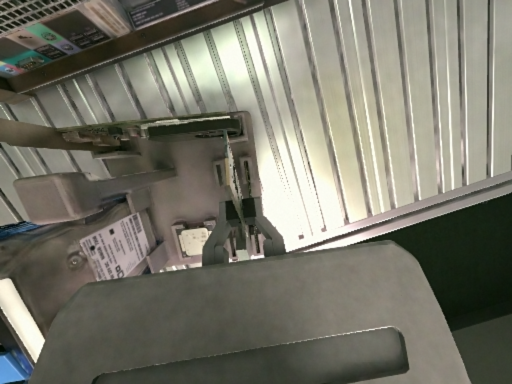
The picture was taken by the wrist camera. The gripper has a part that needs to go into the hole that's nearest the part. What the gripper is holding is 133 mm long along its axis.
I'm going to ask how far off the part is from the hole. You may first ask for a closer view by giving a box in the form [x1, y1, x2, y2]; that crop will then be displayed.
[150, 120, 310, 280]
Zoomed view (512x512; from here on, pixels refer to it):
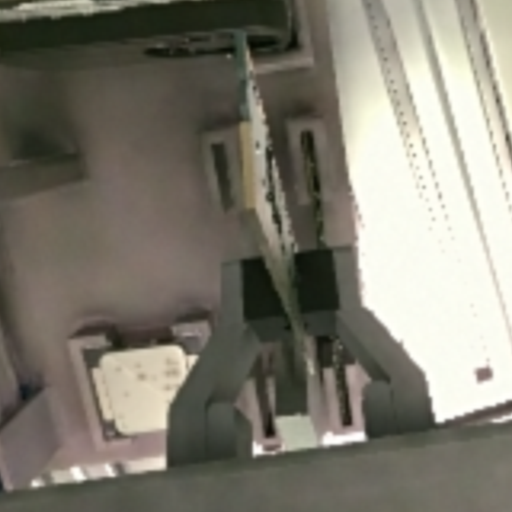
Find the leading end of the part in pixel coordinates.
[308, 332]
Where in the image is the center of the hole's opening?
[288, 345]
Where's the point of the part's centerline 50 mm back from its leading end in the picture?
[297, 292]
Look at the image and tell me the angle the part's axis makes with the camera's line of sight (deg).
13 degrees
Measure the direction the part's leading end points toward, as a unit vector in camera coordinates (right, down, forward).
[0.01, 0.41, 0.91]
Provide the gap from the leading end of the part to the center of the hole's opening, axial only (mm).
5.2 mm
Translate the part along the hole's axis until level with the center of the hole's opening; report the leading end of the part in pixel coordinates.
[310, 339]
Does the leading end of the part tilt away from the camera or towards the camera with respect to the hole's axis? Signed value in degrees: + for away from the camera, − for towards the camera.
18
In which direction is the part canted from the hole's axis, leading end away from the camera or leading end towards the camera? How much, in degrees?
Away, 18 degrees
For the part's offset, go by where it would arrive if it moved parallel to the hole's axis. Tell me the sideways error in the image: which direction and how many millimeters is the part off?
Right, 8.8 mm
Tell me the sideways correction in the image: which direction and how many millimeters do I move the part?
Left, 8.8 mm
